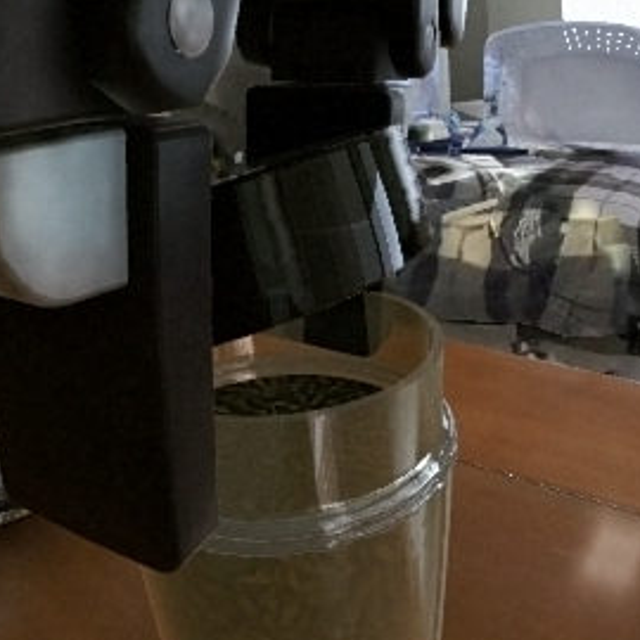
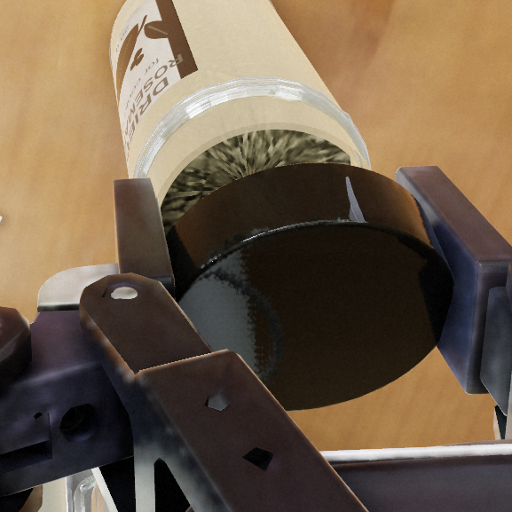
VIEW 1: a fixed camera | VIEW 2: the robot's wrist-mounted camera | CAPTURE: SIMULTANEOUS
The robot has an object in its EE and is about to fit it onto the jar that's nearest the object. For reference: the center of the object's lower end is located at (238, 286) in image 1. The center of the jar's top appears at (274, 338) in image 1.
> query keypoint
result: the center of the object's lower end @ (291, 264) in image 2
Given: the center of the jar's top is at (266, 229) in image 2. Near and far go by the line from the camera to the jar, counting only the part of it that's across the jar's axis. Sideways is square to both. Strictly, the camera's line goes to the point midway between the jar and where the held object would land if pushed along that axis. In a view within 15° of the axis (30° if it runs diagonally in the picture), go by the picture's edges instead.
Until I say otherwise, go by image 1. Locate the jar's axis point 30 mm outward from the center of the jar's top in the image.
(253, 77)
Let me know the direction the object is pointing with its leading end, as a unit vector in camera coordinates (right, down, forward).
[0.29, 0.94, 0.20]
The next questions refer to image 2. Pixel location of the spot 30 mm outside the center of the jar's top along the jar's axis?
(310, 343)
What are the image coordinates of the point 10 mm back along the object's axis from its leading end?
(305, 313)
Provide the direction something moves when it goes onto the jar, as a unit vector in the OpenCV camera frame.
[-0.05, -0.40, 0.91]
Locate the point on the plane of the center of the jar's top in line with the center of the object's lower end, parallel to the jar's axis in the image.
(282, 241)
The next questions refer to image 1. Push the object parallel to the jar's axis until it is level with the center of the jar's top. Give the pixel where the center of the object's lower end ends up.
(244, 344)
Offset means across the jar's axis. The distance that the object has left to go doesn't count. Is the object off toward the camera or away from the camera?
toward the camera
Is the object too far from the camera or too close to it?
Too close to the camera, by 1.1 mm.
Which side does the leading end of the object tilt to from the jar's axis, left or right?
Right
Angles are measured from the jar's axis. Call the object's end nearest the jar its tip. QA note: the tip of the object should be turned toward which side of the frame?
Left
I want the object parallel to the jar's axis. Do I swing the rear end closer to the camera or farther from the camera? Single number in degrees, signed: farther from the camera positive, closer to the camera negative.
-7.1
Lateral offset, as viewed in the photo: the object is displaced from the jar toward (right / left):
Left
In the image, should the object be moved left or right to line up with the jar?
Right
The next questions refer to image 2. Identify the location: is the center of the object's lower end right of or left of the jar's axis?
Right
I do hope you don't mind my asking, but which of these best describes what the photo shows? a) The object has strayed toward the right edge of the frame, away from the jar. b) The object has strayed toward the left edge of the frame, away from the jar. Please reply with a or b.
a
